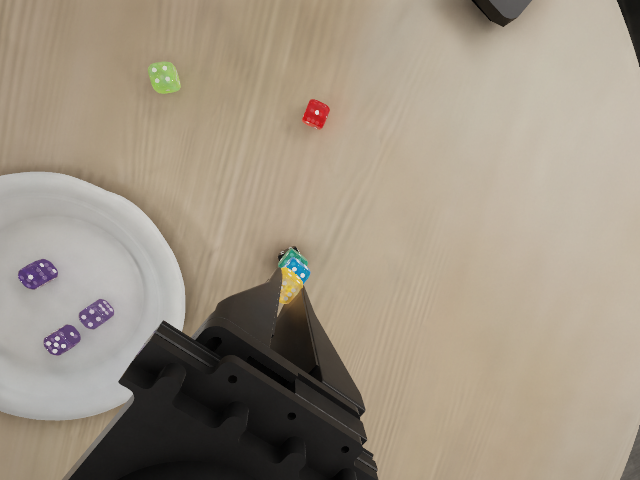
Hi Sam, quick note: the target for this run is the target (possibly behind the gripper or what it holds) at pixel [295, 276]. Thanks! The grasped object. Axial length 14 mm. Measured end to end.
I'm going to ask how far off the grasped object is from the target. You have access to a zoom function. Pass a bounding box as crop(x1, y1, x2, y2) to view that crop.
crop(230, 220, 330, 320)
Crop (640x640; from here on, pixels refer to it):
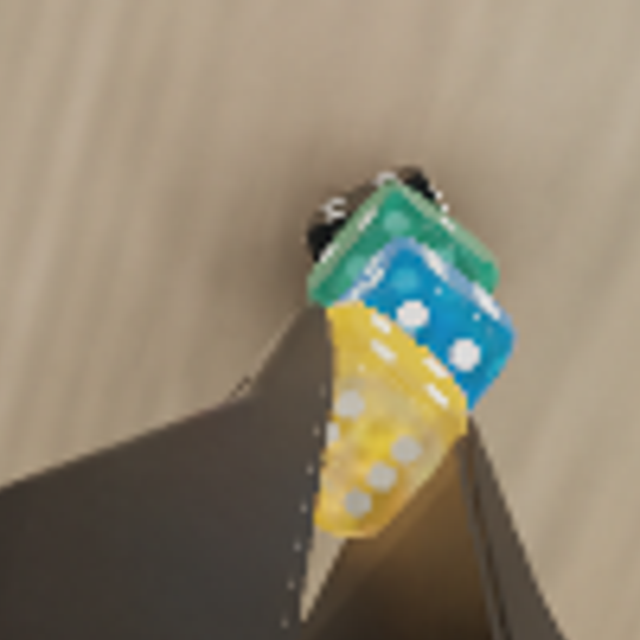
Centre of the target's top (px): [417, 360]
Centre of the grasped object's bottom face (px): [353, 387]
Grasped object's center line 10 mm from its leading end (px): [353, 433]
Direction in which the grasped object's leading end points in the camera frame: [-0.09, -0.27, 0.96]
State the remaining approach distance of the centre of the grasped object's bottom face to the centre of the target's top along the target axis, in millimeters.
Unclear from nearly end-on: roughly 0 to 16 mm. A look from the side would settle it.
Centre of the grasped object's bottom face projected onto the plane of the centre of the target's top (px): [351, 363]
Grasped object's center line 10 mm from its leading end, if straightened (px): [356, 419]
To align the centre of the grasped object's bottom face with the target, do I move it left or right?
Right
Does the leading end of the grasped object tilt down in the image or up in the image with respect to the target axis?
Up
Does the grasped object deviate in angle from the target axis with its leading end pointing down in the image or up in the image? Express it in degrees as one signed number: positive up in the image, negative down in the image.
7
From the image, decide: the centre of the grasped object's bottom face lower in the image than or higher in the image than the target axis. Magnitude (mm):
Lower, 0.1 mm
